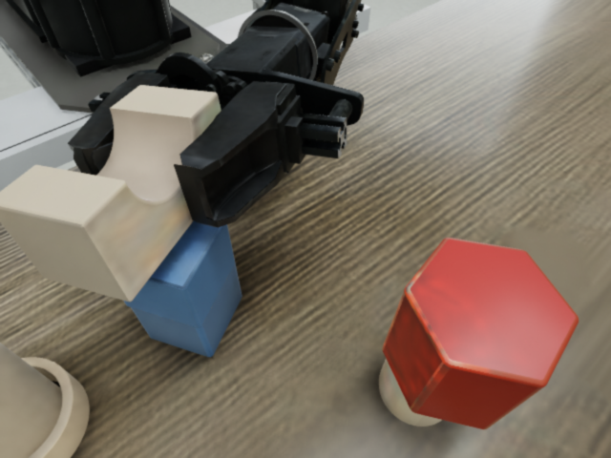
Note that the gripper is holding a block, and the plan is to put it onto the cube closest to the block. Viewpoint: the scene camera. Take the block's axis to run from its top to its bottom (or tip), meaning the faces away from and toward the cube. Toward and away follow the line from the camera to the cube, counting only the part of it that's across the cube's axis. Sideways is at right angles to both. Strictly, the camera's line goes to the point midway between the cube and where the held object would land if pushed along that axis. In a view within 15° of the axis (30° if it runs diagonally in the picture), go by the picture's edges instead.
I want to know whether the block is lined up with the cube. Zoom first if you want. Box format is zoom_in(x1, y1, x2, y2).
zoom_in(0, 90, 280, 370)
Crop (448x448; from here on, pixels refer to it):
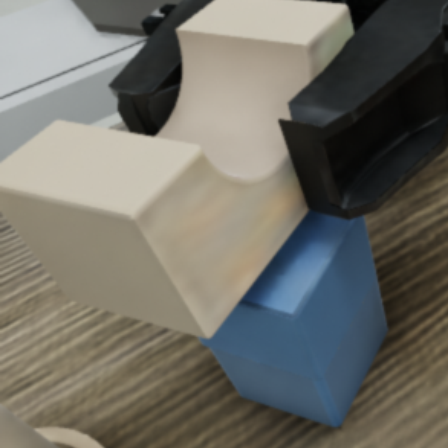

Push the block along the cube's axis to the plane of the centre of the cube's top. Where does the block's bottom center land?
(249, 222)

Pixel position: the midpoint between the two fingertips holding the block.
(226, 160)

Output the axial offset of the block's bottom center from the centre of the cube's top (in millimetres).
6

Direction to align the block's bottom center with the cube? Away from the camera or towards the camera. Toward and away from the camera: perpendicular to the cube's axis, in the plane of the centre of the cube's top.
towards

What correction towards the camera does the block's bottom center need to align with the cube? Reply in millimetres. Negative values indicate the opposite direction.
6

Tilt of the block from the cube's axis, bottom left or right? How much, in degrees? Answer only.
1° right

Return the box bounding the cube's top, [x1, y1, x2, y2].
[155, 170, 365, 322]

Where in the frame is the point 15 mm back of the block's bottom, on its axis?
(214, 143)

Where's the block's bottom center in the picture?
(241, 203)

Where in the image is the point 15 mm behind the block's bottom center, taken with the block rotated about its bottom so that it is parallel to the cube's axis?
(218, 150)

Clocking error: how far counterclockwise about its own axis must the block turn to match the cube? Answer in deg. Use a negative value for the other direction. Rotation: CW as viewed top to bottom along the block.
1

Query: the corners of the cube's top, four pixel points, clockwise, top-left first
(238, 170), (365, 203), (296, 322), (155, 278)

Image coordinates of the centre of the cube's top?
(265, 239)

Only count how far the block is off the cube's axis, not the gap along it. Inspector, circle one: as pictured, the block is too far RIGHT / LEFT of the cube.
Left

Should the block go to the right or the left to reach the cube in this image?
The right

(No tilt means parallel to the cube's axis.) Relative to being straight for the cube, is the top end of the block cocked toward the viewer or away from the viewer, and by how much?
Away from the viewer, 9°

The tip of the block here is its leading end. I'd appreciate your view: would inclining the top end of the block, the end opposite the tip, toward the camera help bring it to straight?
Yes

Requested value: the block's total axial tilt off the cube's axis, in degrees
9
